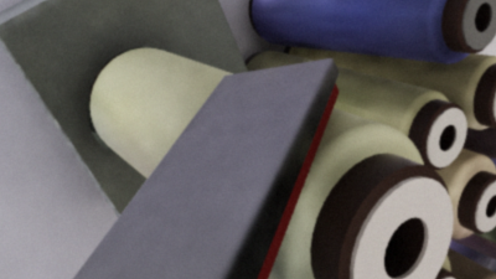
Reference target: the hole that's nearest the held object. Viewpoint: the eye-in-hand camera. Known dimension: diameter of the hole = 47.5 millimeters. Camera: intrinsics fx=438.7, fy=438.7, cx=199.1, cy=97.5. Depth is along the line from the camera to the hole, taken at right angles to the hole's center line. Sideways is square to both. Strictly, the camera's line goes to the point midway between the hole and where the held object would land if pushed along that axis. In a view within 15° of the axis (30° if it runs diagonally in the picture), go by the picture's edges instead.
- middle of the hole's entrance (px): (144, 104)
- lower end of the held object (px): (138, 99)
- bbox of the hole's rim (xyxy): [86, 46, 194, 159]
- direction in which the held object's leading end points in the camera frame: [-0.47, -0.19, 0.86]
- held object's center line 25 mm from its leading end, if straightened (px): (164, 114)
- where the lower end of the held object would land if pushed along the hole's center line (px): (133, 96)

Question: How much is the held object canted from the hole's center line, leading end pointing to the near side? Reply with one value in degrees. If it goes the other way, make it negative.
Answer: -1

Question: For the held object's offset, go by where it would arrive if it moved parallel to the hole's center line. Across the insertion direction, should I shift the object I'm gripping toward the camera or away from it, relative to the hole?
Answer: I should shift it away from the camera.
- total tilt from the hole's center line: 1°
